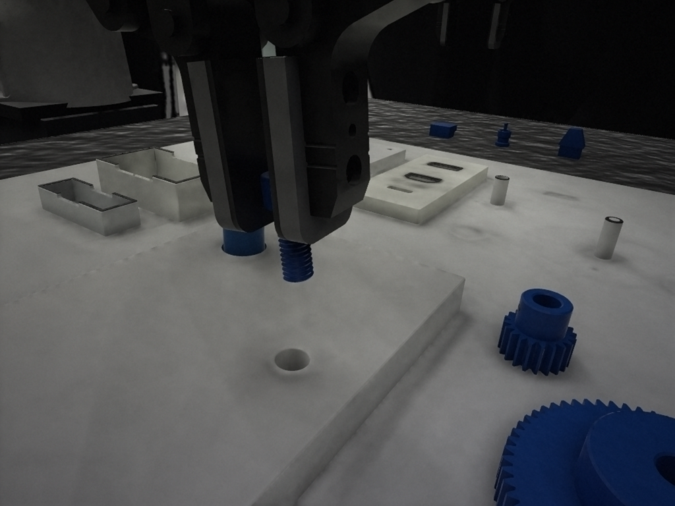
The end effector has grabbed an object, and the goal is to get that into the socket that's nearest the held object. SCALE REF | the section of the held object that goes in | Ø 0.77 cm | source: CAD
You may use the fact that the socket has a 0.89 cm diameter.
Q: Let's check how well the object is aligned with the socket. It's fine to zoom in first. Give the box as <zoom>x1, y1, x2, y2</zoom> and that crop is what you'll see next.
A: <zoom>210, 220, 410, 420</zoom>
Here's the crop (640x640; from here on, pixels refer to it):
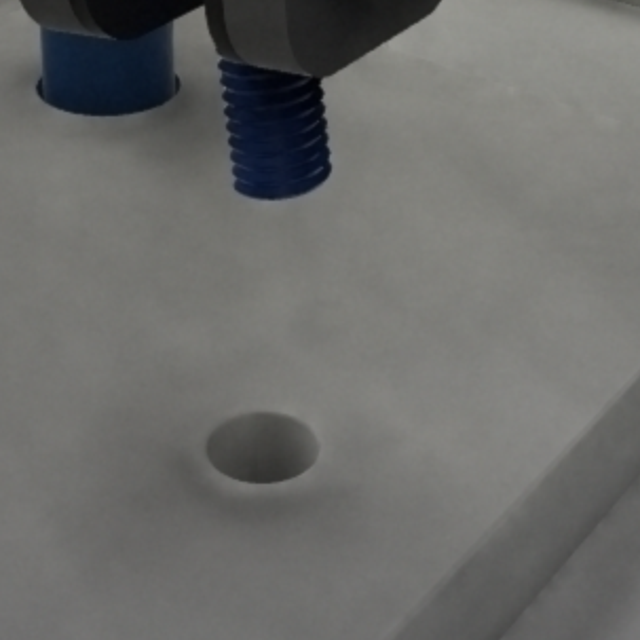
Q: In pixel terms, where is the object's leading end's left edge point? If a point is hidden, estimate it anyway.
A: (233, 186)
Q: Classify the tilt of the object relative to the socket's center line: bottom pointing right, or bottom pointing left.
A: Right
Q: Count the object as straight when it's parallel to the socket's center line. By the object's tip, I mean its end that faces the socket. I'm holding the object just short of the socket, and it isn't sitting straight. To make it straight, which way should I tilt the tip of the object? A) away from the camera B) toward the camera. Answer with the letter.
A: A
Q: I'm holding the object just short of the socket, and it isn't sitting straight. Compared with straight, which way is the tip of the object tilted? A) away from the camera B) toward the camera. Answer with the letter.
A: B
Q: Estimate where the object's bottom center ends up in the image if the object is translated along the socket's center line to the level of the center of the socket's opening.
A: (279, 407)
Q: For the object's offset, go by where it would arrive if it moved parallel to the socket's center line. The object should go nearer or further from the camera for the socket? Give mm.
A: Nearer, 5 mm.
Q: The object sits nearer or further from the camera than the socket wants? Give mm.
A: Further, 5 mm.
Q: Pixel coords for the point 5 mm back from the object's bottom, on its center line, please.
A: (276, 122)
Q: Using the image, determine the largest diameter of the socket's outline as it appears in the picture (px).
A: 110 px
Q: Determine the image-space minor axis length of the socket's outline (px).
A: 69 px
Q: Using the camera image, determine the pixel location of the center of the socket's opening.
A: (263, 444)
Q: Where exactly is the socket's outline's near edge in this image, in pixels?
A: (262, 480)
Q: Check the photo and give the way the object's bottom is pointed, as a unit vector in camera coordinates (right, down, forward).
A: [0.08, 0.93, 0.37]
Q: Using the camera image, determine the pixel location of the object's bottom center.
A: (283, 180)
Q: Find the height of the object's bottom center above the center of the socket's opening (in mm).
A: 22 mm
